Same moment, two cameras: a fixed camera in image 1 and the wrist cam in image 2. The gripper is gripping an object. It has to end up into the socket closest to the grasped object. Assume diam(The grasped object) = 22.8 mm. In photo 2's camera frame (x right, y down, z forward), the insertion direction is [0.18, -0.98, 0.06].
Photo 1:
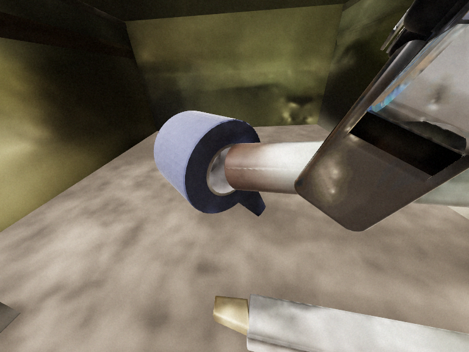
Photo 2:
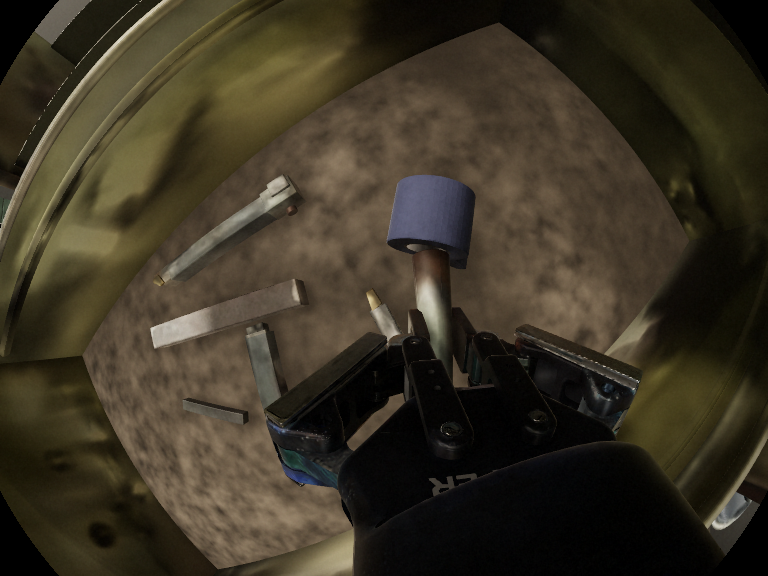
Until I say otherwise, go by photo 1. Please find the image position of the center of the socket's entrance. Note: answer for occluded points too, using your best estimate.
(230, 170)

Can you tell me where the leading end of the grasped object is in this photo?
(239, 166)

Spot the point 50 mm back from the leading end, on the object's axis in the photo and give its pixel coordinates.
(373, 171)

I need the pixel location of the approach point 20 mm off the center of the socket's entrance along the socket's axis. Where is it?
(259, 187)

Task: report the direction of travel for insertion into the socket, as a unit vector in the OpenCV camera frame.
[-0.66, -0.37, 0.66]

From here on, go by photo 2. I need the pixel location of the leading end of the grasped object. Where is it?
(430, 257)

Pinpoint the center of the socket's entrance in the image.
(427, 249)

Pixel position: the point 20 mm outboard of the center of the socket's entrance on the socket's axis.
(421, 282)

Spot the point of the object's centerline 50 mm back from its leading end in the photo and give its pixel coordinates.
(436, 341)

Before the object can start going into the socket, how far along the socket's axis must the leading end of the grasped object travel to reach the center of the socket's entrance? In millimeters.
5 mm

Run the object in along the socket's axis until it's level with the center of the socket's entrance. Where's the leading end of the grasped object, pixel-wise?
(431, 249)

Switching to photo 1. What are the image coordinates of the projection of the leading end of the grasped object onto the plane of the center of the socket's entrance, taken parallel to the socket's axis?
(233, 163)

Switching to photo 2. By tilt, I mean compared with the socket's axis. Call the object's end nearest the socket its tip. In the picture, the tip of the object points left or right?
left

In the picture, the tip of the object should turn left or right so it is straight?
right

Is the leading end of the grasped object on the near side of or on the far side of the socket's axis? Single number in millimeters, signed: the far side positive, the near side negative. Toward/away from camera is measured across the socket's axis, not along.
-3

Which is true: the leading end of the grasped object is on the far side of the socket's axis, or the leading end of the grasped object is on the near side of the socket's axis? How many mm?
near side, 3 mm

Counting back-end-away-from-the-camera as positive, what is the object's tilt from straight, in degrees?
-14 degrees

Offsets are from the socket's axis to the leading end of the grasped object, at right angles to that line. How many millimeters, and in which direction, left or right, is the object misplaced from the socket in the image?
3 mm, right

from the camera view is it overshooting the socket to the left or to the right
to the right
